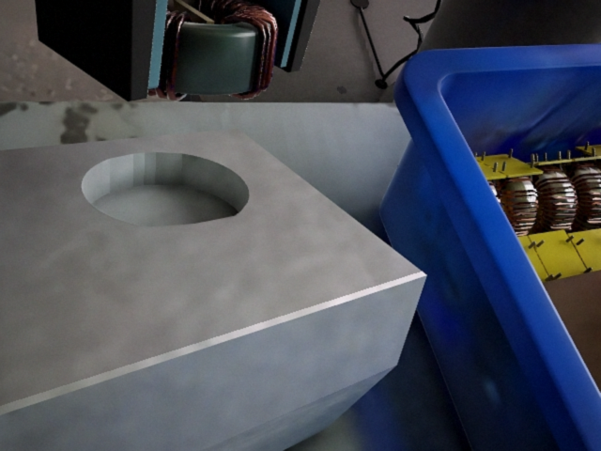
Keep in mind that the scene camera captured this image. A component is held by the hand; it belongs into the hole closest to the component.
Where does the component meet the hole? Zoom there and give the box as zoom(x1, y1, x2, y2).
zoom(10, 0, 360, 350)
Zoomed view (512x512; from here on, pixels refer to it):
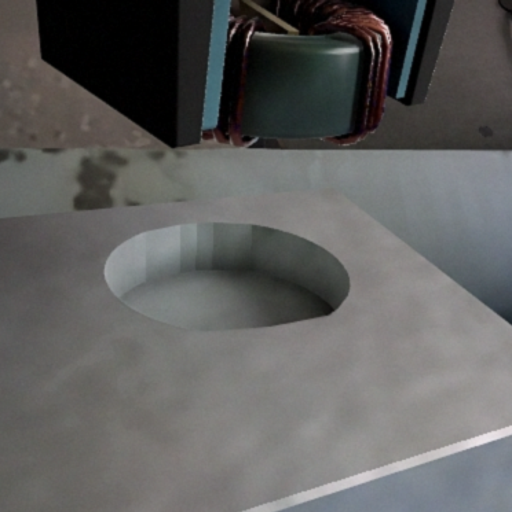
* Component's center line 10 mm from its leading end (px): [264, 51]
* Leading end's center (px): [261, 118]
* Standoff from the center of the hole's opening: 29.1 mm
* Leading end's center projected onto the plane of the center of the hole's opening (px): [250, 284]
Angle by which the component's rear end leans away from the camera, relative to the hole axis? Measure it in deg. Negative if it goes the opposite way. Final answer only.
0
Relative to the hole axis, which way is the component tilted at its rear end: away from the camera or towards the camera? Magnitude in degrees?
0°
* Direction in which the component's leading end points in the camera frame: [-0.15, 0.86, 0.50]
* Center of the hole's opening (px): [231, 271]
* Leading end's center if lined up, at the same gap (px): [239, 107]
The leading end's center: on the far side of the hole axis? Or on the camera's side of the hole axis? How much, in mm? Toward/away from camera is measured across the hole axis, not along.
4.3 mm to the camera's side
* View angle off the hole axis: 62°
